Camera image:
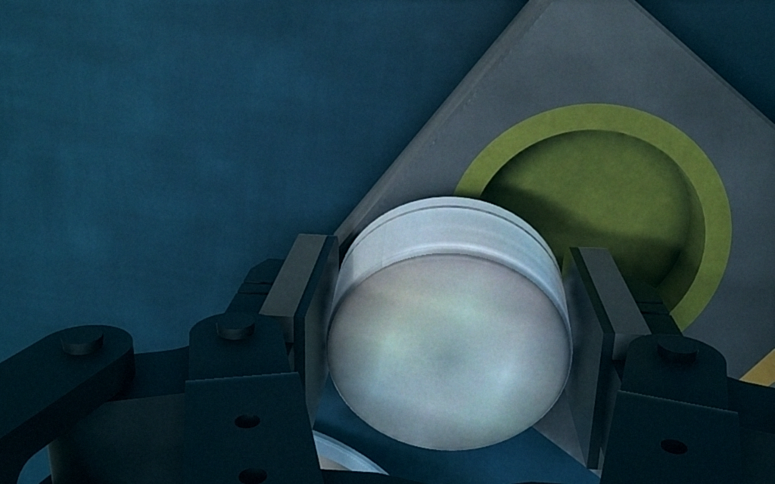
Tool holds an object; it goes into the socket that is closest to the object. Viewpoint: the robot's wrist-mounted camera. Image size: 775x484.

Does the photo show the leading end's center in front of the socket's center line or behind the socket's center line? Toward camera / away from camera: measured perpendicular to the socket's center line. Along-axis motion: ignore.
Behind
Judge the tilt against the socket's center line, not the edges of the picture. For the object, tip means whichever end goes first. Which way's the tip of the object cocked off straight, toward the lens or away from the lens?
Toward
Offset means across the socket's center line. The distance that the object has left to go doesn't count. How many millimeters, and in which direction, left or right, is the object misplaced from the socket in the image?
25 mm, left
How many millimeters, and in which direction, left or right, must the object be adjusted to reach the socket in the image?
25 mm, right
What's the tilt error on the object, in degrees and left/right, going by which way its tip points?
1.8° right
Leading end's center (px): [449, 297]
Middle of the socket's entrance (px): [585, 243]
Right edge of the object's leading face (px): [562, 281]
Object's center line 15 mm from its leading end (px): [447, 346]
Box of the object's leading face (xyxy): [337, 196, 563, 387]
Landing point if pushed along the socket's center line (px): [449, 290]
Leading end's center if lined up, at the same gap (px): [587, 250]
